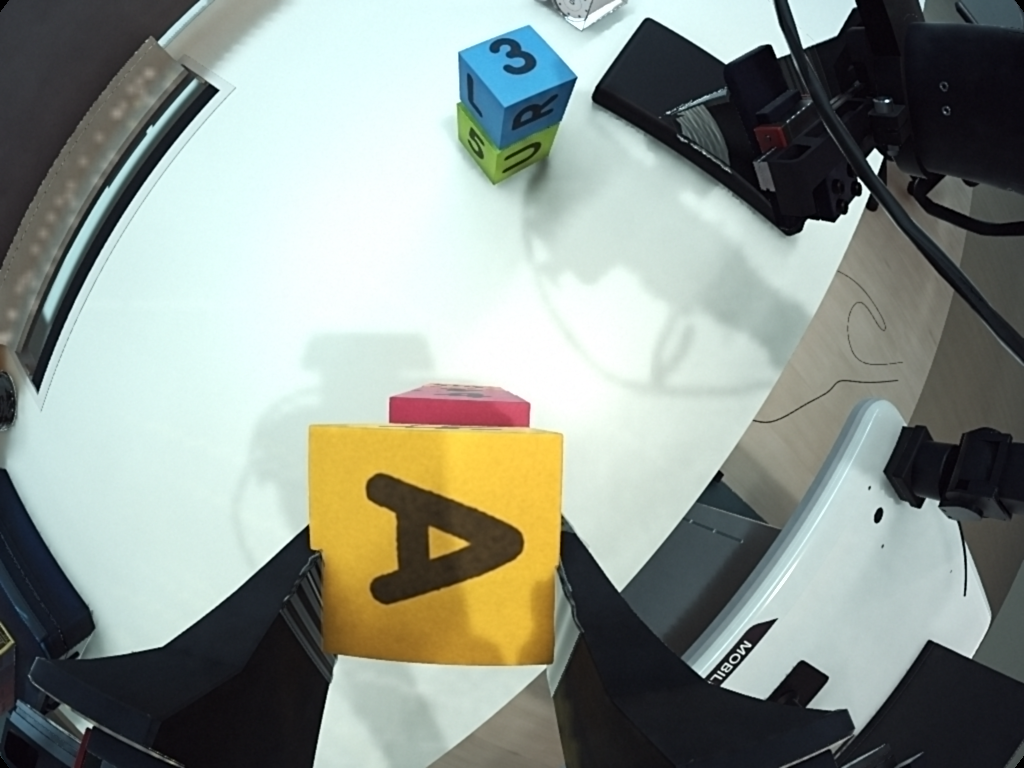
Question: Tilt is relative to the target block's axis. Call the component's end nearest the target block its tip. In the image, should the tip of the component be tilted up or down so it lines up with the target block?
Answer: up

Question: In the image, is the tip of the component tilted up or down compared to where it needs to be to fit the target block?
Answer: down

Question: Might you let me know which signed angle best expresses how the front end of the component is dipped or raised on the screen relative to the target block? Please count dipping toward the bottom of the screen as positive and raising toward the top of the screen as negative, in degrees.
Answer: +6.3°

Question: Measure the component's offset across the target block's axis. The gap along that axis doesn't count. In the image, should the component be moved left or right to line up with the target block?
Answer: Right

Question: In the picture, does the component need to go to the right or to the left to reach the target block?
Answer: It needs to go to the right.

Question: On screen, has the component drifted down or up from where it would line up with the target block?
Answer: Down

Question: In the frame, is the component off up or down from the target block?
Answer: down
